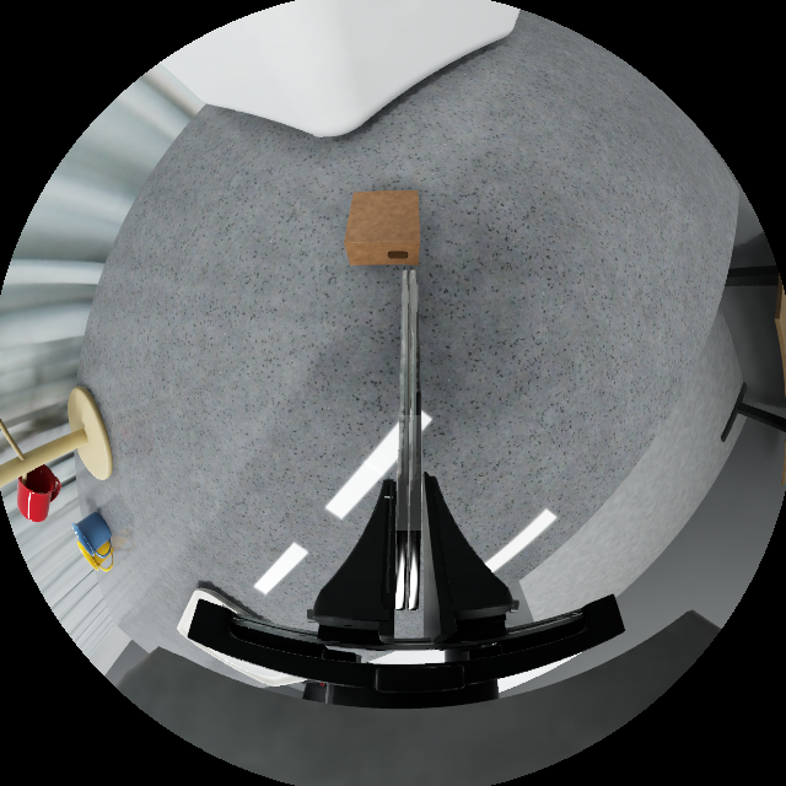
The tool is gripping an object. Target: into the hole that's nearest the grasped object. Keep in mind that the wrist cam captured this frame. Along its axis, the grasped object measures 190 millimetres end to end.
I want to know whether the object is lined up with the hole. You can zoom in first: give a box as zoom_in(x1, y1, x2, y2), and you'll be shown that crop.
zoom_in(340, 220, 470, 350)
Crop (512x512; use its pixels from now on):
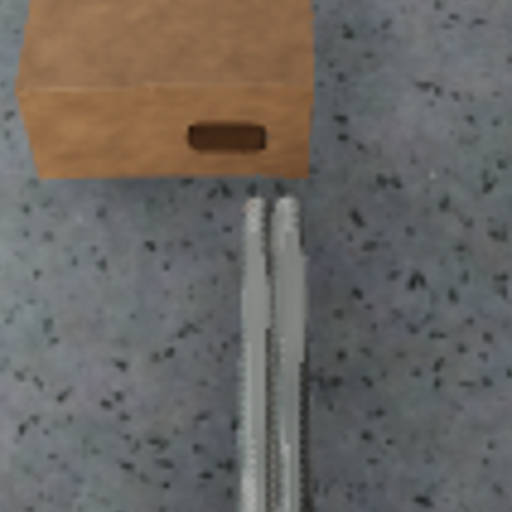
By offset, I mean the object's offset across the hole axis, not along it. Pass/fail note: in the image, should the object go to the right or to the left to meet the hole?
To the left
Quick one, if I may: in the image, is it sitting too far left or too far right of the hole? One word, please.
right
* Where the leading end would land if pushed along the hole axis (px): (273, 137)
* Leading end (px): (273, 201)
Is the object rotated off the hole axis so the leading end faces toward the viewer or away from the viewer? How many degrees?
Toward, 9°
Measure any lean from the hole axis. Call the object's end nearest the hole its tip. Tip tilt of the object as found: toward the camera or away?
As found, the tip is tilted 9° toward the camera.
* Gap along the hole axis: 12.2 mm
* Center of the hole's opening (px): (227, 137)
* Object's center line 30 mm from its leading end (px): (275, 401)
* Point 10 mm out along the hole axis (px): (225, 190)
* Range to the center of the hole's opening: 16.5 cm
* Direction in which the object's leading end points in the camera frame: [0.01, -1.00, 0.08]
